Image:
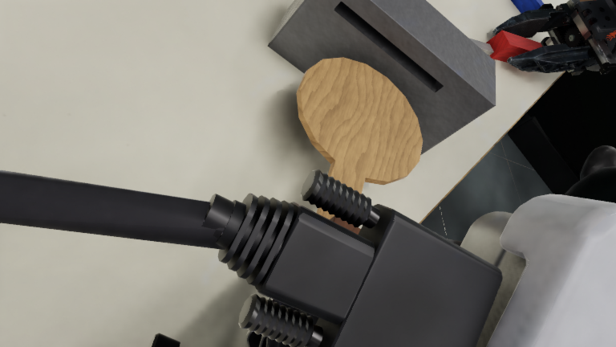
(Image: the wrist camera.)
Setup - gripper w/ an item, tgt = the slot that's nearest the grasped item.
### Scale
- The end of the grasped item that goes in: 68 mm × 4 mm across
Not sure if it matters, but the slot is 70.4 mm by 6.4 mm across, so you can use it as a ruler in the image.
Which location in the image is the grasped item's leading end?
x=374, y=72

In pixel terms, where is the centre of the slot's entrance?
x=390, y=49

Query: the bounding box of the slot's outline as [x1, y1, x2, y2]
[333, 0, 443, 92]

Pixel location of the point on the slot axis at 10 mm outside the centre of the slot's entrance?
x=387, y=60

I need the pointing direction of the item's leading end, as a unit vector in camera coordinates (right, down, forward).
[0.25, -0.76, 0.60]

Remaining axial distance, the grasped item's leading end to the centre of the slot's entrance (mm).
8 mm

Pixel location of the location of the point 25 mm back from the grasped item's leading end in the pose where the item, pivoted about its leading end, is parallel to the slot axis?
x=366, y=102

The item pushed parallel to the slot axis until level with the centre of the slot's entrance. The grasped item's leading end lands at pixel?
x=376, y=64

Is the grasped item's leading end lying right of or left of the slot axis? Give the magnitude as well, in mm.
5 mm left

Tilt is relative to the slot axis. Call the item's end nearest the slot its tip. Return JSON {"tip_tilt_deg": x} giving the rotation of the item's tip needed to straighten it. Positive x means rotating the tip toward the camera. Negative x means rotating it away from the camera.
{"tip_tilt_deg": -4}

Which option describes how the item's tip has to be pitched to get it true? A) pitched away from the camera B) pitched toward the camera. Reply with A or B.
A

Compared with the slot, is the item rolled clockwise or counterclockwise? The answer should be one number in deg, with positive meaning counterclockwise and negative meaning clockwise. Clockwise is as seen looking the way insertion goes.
6

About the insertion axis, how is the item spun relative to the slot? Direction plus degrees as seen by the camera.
CCW 6°

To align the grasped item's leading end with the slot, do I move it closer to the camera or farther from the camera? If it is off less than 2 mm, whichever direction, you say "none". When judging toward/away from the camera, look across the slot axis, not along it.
Closer
